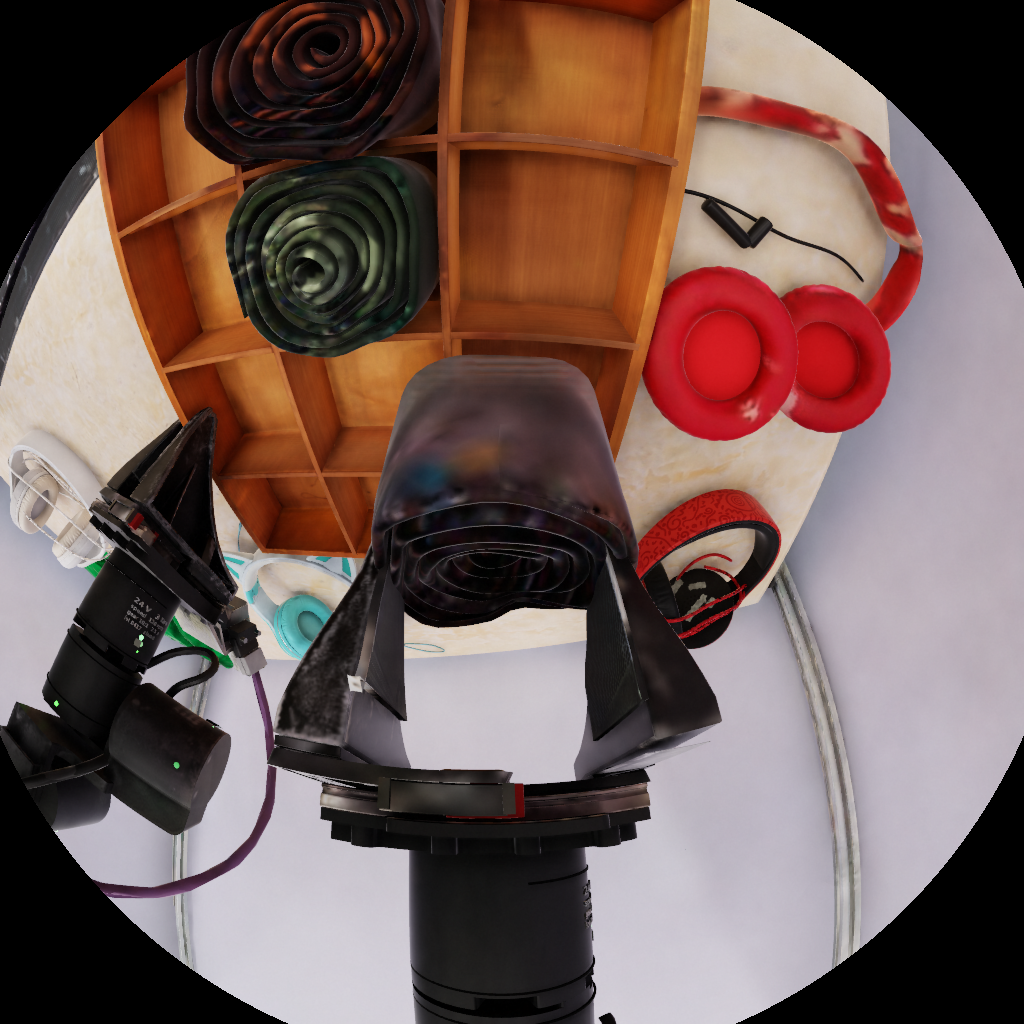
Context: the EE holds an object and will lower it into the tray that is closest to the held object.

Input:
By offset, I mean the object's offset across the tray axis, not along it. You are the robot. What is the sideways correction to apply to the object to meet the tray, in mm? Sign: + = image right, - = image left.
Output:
+18.7 mm
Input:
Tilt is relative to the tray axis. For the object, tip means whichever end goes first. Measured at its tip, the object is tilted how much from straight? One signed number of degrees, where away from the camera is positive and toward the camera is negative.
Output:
-5°
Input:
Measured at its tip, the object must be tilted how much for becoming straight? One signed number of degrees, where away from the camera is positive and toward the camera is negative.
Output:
+5°
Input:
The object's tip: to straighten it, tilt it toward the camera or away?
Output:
Away, by 5°.
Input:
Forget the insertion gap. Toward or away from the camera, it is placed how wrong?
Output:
Too much toward the camera
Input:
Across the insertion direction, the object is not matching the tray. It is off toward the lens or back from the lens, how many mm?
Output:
Toward the lens, 9.2 mm.
